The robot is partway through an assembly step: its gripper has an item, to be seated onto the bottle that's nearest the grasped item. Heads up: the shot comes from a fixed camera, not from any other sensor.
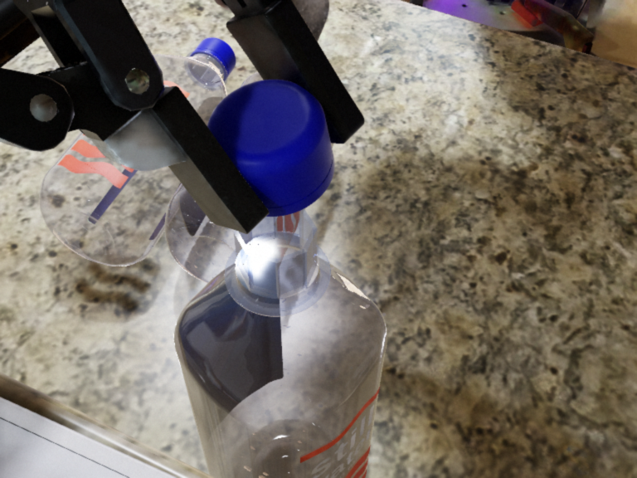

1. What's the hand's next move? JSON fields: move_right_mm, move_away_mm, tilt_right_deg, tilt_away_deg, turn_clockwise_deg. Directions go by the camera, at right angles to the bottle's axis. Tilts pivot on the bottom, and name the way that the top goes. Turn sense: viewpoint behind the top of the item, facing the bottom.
{"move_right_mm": -1.8, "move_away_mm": 0.9, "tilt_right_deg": 10, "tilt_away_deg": 8, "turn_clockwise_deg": 0}
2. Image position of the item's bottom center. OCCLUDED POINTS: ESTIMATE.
(279, 170)
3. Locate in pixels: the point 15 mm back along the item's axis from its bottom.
(267, 133)
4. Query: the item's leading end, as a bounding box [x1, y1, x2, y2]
[224, 127, 334, 217]
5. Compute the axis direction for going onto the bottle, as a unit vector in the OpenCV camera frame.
[-0.01, 0.65, 0.76]
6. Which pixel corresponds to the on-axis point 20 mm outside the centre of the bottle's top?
(272, 180)
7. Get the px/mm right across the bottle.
3.5
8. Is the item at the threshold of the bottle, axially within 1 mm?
no
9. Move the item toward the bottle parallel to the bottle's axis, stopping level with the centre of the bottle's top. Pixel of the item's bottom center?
(281, 232)
